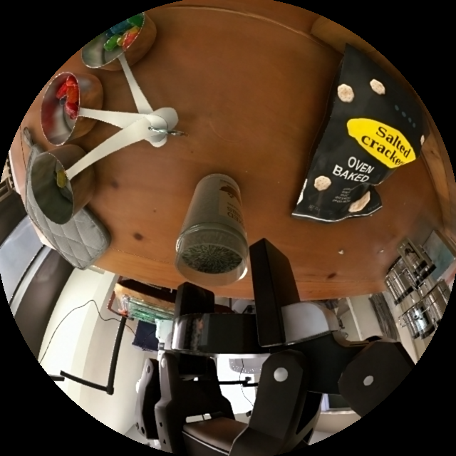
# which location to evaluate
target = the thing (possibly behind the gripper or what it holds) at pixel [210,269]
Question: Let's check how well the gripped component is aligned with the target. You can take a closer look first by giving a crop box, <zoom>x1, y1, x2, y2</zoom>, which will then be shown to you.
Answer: <zoom>110, 160, 330, 380</zoom>
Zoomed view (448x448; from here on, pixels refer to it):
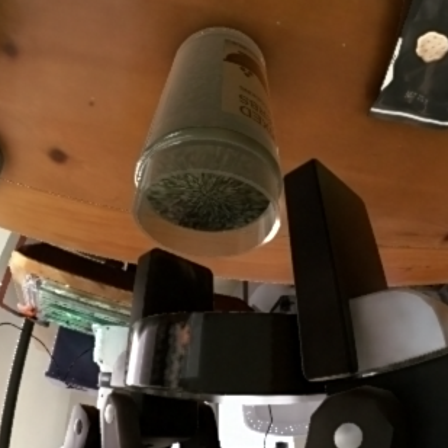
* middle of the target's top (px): (205,222)
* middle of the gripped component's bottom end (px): (244,343)
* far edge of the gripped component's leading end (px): (239,360)
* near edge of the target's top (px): (203,168)
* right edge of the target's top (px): (279,223)
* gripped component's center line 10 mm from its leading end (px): (243,390)
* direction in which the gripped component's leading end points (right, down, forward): [0.03, -0.67, 0.75]
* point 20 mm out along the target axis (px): (200,290)
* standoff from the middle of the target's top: 34.0 mm
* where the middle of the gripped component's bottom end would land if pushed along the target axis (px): (242,213)
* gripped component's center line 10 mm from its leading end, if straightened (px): (245,390)
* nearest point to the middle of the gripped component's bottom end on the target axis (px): (197,346)
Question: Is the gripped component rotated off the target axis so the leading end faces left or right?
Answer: right
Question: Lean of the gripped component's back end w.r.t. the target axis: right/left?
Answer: left
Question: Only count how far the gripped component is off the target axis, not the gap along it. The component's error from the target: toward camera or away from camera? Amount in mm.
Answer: Toward camera, 4.5 mm.
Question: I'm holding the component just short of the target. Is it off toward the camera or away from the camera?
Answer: It's off toward the camera.
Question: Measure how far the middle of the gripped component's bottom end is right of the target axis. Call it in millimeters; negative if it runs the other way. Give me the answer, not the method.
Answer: +9.8
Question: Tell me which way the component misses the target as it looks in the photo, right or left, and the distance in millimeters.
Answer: Right, 9.8 millimeters
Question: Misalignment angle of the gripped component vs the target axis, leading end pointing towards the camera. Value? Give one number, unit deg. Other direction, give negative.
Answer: +2.7
